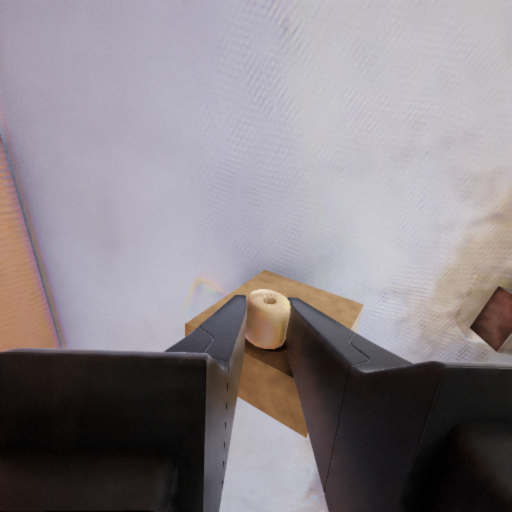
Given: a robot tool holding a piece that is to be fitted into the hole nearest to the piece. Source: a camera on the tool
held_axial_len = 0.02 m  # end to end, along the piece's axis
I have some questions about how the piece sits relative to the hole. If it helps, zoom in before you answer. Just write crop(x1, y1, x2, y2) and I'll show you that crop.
crop(210, 250, 350, 390)
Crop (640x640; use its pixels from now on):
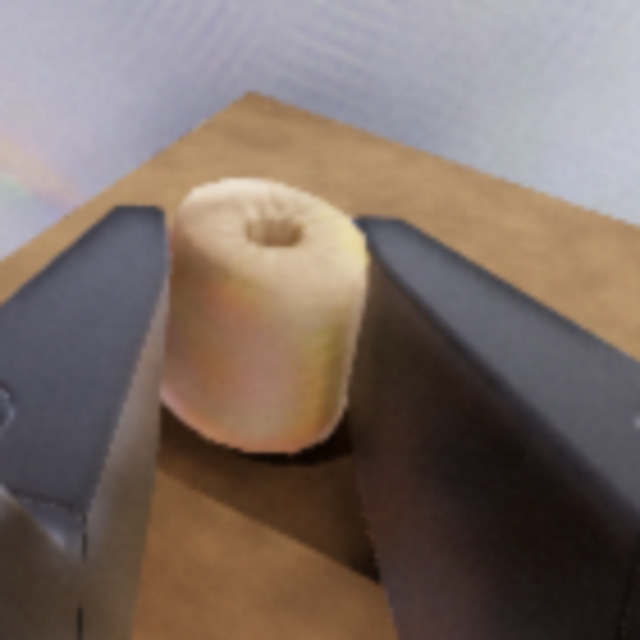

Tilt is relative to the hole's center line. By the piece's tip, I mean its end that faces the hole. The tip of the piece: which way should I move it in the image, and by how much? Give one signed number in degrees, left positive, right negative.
-2°

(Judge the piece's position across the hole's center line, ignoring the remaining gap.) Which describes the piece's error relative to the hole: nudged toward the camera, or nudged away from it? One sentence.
It's nudged toward the camera.

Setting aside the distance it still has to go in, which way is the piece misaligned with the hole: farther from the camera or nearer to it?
Nearer

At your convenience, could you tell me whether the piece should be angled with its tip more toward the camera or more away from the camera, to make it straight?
Toward
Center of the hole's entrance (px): (264, 408)
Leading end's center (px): (245, 386)
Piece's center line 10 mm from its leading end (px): (258, 311)
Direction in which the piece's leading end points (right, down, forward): [-0.08, 0.76, 0.64]
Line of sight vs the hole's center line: 51 deg
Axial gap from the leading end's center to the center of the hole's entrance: 4.3 mm
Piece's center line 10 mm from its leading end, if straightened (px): (257, 286)
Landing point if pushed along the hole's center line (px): (240, 428)
